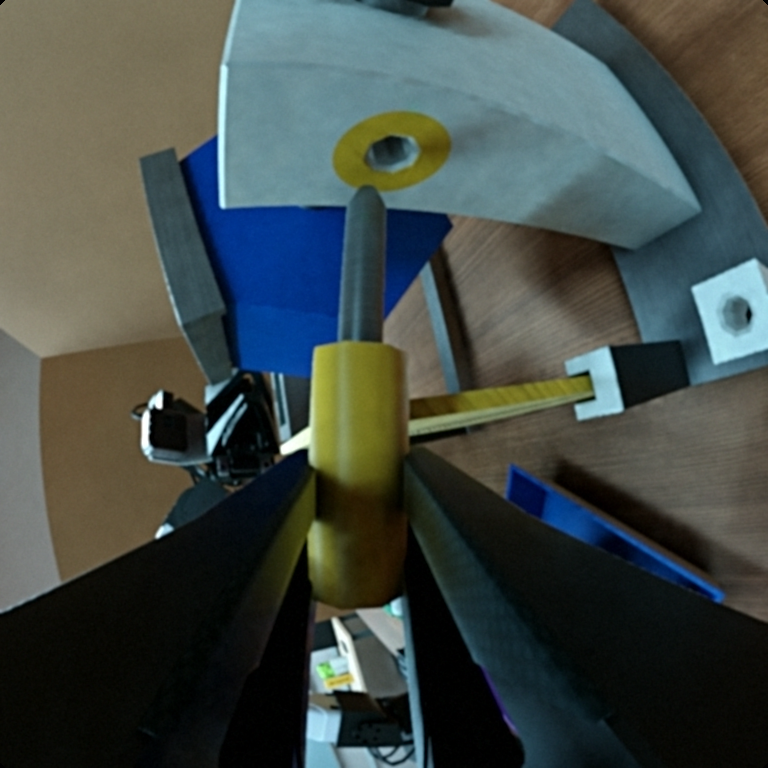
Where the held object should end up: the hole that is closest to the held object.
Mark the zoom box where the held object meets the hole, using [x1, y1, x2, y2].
[240, 70, 490, 320]
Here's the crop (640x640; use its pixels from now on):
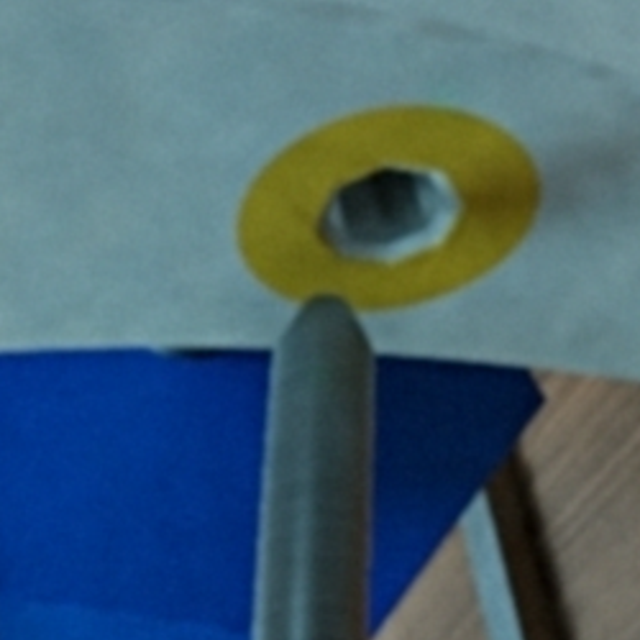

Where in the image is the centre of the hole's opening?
(390, 219)

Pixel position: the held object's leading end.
(326, 307)

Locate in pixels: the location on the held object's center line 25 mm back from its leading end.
(313, 576)

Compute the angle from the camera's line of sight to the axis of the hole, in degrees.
47°

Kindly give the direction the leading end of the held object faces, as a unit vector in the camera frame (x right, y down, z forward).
[0.02, -0.98, 0.17]

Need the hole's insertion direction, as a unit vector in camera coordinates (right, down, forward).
[-0.19, -0.97, 0.16]

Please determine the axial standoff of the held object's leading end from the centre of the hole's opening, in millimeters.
6.5 mm

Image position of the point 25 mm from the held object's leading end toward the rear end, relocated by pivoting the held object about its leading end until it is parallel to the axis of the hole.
(385, 572)

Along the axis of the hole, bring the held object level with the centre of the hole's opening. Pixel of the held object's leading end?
(314, 252)

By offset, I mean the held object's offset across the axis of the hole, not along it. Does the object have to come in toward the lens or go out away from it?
in

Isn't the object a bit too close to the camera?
No

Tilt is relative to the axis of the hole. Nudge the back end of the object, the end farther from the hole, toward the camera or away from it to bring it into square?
Away from it

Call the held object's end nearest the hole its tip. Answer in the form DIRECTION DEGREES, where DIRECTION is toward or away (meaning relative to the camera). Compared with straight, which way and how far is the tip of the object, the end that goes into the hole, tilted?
away 3

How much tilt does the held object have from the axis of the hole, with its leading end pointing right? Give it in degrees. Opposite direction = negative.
12

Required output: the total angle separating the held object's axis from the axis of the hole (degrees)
12°
